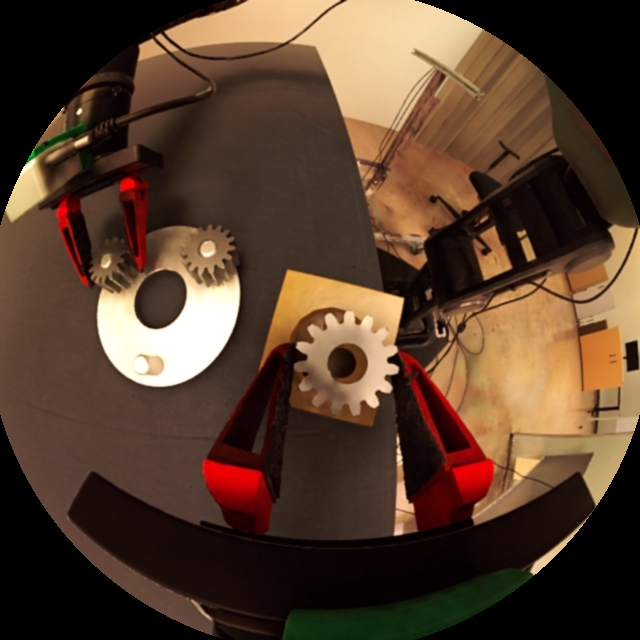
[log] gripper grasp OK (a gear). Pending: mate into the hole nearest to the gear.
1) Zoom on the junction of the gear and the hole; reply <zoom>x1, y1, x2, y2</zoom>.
<zoom>230, 220, 440, 430</zoom>
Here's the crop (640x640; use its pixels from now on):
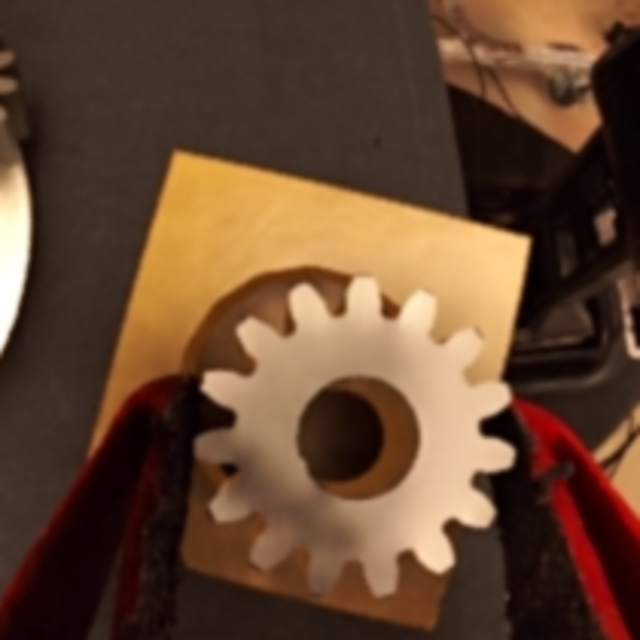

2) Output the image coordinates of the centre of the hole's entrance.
(304, 393)

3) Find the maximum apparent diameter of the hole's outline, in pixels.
255 px

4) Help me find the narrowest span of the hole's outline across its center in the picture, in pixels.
252 px

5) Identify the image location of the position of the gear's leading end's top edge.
(336, 306)

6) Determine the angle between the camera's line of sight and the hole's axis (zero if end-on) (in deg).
2 deg

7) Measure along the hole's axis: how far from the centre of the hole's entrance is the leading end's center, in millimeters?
Hard to tell when looking along the axis: roughly 0 to 12 mm. A look from the side would settle it.

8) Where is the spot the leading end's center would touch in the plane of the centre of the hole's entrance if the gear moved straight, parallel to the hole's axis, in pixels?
(337, 434)

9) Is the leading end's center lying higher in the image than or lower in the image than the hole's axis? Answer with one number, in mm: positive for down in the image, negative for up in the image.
+7

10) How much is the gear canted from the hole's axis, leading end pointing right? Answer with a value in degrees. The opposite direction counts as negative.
-5

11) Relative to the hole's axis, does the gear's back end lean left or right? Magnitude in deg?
right, 5 deg

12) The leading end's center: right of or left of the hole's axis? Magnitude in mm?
right, 6 mm

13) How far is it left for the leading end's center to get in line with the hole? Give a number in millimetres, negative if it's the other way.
+6
